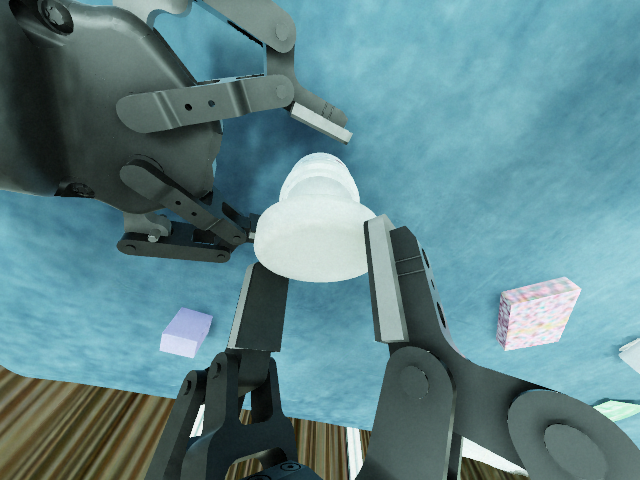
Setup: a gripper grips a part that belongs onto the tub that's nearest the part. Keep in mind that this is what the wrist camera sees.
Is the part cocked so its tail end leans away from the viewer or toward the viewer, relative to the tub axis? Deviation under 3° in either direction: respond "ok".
Away

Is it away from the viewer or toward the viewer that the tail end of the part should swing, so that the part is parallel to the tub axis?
Toward

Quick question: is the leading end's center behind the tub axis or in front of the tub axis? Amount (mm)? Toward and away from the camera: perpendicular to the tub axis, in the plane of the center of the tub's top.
In front, 0.3 mm
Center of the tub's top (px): (319, 211)
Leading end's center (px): (319, 237)
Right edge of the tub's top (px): (357, 212)
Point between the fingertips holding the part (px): (317, 258)
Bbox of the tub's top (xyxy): [281, 172, 356, 242]
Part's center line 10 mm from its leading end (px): (318, 256)
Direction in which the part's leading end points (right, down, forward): [0.02, -0.84, 0.54]
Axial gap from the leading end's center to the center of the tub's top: 28.9 mm
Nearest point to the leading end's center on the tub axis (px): (318, 237)
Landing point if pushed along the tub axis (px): (319, 210)
